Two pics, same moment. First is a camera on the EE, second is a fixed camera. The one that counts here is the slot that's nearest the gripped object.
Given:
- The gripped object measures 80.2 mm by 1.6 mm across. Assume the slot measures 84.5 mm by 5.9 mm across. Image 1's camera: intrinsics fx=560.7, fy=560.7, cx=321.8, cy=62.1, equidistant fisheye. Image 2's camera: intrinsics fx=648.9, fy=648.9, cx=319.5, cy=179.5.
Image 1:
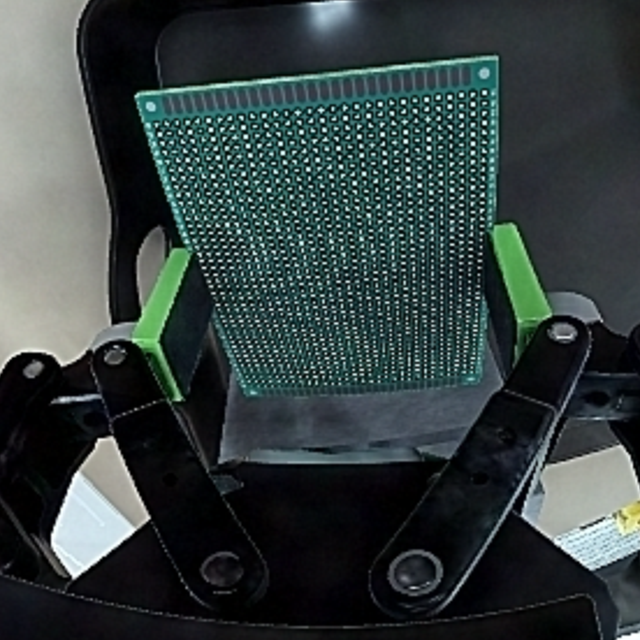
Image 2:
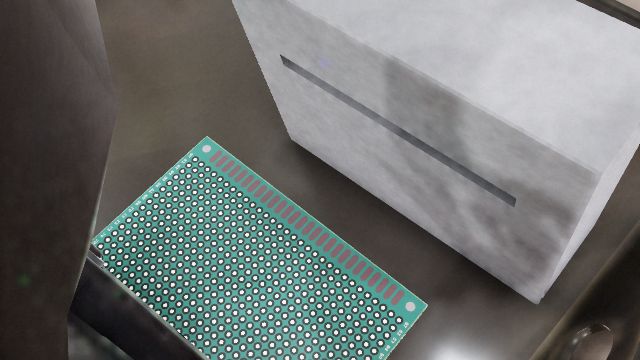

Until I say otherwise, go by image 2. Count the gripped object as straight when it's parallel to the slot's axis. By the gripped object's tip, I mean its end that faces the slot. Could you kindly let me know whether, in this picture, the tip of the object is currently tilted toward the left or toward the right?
The tip is tilted toward the right.

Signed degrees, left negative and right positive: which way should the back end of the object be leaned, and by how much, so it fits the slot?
+3°

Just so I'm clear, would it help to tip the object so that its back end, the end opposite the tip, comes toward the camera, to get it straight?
No

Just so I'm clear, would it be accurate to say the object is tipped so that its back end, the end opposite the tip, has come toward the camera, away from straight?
Yes

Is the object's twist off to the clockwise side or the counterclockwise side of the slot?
clockwise
